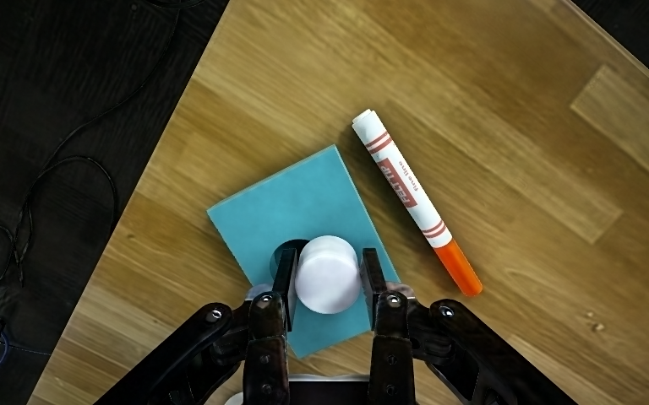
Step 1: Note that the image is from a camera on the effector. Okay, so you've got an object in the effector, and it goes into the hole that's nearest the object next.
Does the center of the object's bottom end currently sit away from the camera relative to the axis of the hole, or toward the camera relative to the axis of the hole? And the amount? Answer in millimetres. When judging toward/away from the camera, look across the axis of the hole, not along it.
Toward, 5.5 mm
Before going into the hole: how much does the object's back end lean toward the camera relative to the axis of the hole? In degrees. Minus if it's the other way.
0
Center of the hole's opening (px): (300,267)
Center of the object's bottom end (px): (328,262)
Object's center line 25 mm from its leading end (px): (327,285)
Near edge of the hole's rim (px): (302,239)
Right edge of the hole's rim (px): (330,270)
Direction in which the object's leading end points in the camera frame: [0.02, -0.25, 0.97]
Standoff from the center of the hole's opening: 1.1 mm
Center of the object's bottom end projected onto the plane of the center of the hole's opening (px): (328,261)
